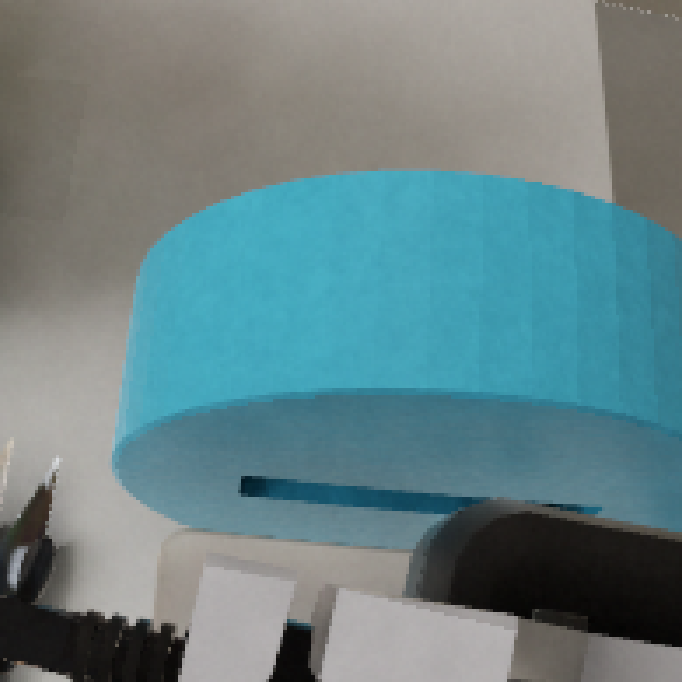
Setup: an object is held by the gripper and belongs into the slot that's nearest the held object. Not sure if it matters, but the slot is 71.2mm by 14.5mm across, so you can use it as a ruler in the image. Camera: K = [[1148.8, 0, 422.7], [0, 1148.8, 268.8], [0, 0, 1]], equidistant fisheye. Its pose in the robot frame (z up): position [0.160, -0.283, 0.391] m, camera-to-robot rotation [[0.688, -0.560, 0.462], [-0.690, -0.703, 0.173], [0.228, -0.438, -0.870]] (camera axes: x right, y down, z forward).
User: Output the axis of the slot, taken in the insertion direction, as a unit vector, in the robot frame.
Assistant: [0.73, 0.68, 0.00]

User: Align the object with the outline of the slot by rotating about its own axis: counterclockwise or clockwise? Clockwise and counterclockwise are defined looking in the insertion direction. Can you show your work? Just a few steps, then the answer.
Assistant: Across its leading end, its midline runs from [172, 527] to [546, 561]
Matched to the slot, that would run from [171, 526] to [543, 561]
So it's rolled about 2° counterclockwise
Answer: Clockwise

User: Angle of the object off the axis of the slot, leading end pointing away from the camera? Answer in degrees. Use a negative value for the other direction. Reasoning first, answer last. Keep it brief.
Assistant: If it were straight, the object would be seen about 77° from end-on
It's seen about 87° from end-on
Its rear end leans 87 - 77 = 10° farther from the camera, so its leading end points closer to the camera
Answer: -10

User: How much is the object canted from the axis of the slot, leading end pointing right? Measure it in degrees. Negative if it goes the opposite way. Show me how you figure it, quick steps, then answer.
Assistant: Leading end at [361, 547]
10 mm back along its center line: [357, 602]
If it were straight, that would be at [359, 602]
The difference has a component of 2.1 px left
At about 5.69 px/mm, that's 2.1 / 5.69 = 0.4 mm
Its rear end leans asin(0.4 / 10) = 2° that way, so its leading end points right
Answer: 2

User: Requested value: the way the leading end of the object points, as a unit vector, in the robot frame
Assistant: [0.72, 0.67, 0.17]

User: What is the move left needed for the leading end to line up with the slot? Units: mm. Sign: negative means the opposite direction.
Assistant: -10.8

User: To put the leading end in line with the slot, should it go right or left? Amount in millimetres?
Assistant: Right, 10.8 mm

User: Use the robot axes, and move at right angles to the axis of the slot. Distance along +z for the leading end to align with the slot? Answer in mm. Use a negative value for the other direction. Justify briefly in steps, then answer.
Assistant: Move right ≈ 10.8 mm, along [0.67, -0.72, 0.19]
Move farther from the camera ≈ 18.1 mm, along [0.13, -0.14, -0.98]
z: 10.8 × 0.19 + 18.1 × -0.98 = -15.7 mm
Answer: -15.7
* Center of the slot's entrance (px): [421, 503]
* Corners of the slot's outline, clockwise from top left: [242, 474], [605, 507], [581, 524], [238, 494]
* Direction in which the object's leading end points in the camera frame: [0.07, -0.95, 0.30]
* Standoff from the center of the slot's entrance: 13.7 mm
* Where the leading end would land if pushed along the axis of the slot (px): [365, 474]
